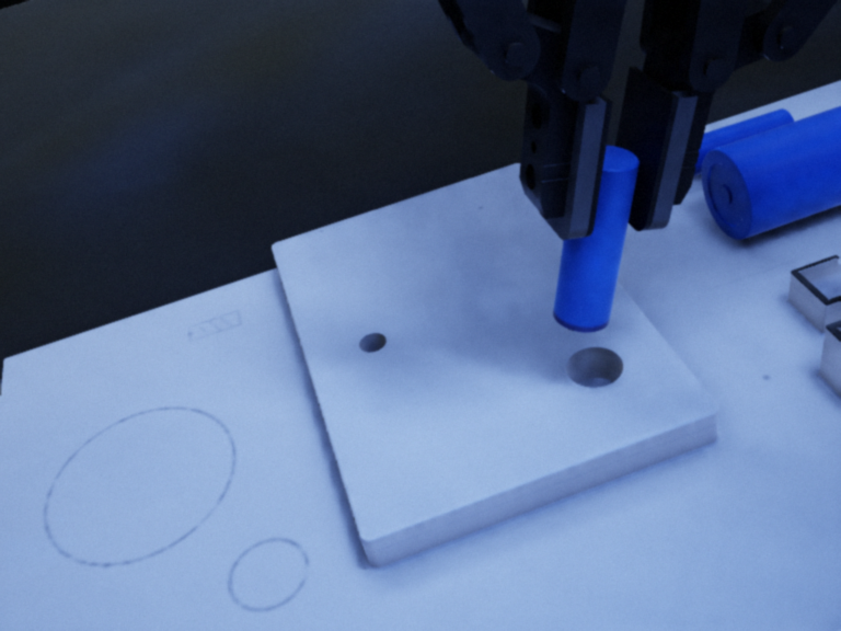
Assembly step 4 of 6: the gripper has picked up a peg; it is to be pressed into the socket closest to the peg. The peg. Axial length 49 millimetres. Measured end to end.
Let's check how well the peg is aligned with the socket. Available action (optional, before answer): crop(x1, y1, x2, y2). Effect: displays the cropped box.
crop(370, 90, 730, 450)
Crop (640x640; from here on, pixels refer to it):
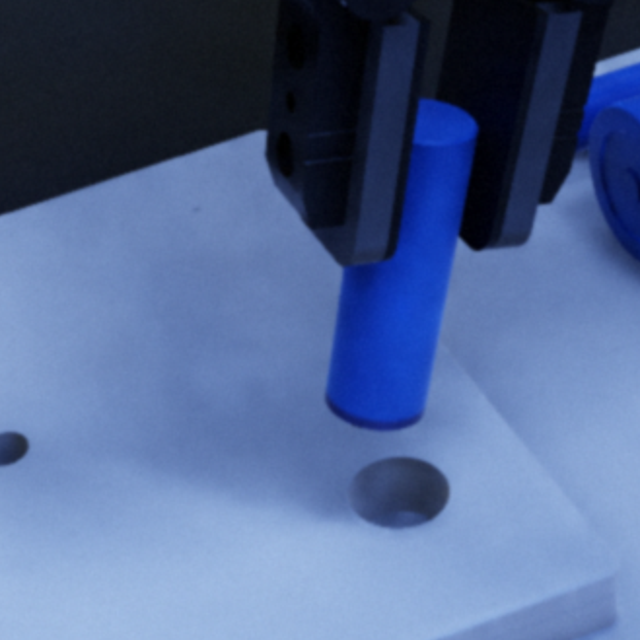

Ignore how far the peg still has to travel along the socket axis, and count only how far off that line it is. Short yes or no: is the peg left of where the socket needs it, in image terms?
Yes

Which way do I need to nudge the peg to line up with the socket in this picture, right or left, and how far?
Right, 2.7 mm

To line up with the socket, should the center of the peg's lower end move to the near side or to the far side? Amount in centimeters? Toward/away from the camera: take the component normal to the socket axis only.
0.12 cm to the far side

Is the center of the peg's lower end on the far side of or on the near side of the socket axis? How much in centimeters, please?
0.12 cm to the near side

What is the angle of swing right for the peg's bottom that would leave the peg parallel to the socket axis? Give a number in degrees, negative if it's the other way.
12

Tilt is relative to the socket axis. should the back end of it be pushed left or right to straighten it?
left

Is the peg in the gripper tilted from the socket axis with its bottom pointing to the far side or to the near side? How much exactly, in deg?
9 degrees to the near side

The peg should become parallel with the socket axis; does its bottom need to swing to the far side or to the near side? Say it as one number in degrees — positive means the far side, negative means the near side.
9
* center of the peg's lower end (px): [374, 404]
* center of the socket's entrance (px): [398, 491]
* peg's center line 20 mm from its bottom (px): [392, 296]
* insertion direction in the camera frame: [0.18, 0.74, 0.65]
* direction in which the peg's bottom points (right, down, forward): [-0.04, 0.83, 0.56]
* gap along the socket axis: 2.14 cm
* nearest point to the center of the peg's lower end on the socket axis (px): [391, 397]
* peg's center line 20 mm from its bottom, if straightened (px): [366, 307]
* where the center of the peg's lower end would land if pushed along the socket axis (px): [382, 497]
